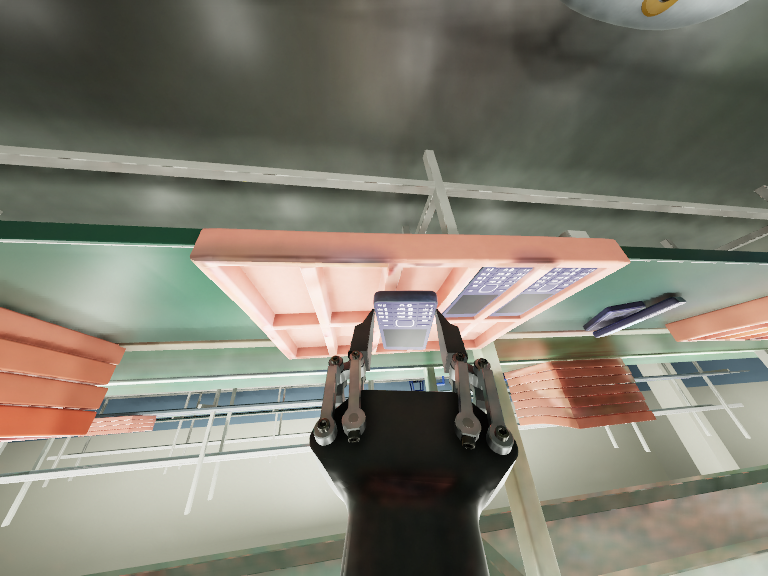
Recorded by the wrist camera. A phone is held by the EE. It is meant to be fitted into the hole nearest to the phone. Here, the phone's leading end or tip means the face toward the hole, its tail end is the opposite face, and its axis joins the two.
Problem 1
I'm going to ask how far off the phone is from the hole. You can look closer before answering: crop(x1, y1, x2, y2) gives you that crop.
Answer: crop(310, 210, 520, 420)
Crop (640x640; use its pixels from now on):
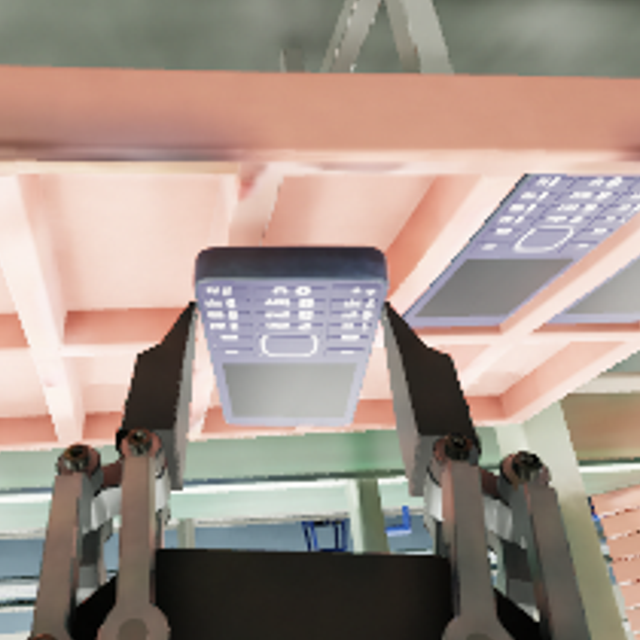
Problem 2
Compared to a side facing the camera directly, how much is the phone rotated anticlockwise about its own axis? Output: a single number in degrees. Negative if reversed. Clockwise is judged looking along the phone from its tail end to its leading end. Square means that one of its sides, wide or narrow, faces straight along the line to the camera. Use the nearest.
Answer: -1
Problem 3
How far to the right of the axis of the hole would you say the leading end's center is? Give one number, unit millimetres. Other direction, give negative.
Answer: -18
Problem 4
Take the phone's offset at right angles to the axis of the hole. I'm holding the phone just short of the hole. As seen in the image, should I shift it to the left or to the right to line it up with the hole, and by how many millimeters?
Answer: To the right, 18 mm
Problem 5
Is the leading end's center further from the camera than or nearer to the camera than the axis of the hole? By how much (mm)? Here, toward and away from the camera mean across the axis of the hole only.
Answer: Can't tell exactly from this view: probably between 9 mm nearer and 3 mm further. I'd look again from closer, or from another side.
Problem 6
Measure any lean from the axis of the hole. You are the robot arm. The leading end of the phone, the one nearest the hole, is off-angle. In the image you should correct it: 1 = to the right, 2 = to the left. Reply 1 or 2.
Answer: 2
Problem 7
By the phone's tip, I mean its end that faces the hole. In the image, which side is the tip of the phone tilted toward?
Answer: Right
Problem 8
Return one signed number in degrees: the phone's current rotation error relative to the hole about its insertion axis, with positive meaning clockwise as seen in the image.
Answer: -11
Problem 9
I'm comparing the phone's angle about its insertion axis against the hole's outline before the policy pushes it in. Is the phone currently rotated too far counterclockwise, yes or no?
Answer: Yes.
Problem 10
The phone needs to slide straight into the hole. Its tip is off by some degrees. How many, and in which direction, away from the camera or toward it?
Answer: 4 degrees, away from the camera.
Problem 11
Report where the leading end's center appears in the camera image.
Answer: (288, 335)
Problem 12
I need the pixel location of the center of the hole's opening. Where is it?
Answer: (328, 277)
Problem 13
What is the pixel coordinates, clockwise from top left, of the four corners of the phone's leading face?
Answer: (200, 241), (380, 240), (345, 396), (230, 395)
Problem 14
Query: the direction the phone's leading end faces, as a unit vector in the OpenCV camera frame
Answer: [0.03, -0.85, 0.53]
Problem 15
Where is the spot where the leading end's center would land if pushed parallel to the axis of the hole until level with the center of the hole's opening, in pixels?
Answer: (281, 277)
